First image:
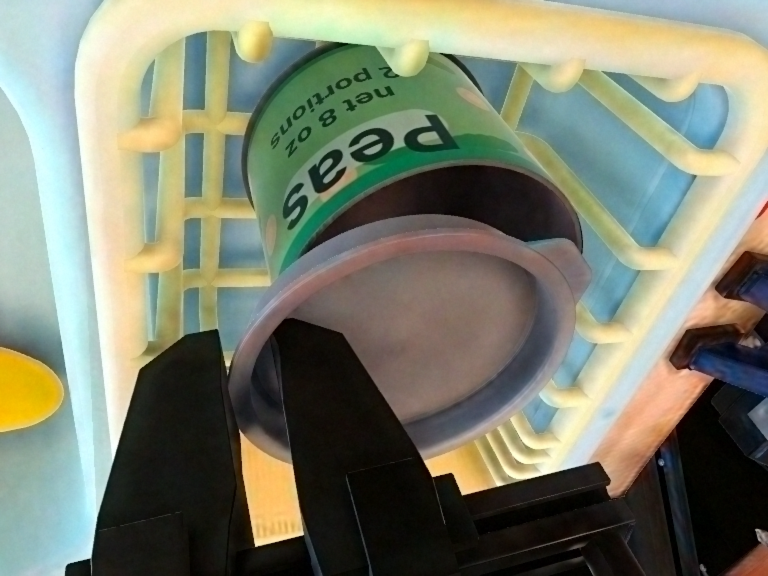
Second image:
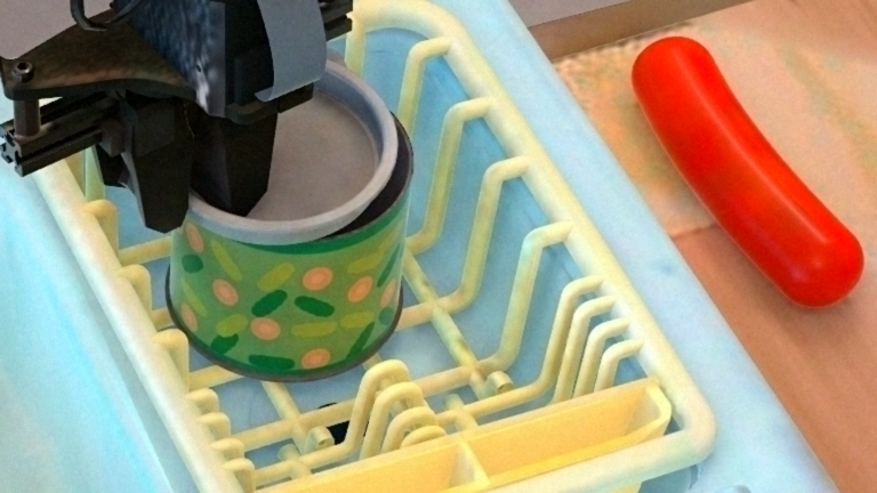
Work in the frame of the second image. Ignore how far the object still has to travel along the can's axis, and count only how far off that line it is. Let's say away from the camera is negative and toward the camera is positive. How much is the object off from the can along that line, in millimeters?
+8.4 mm
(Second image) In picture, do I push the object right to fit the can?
Yes
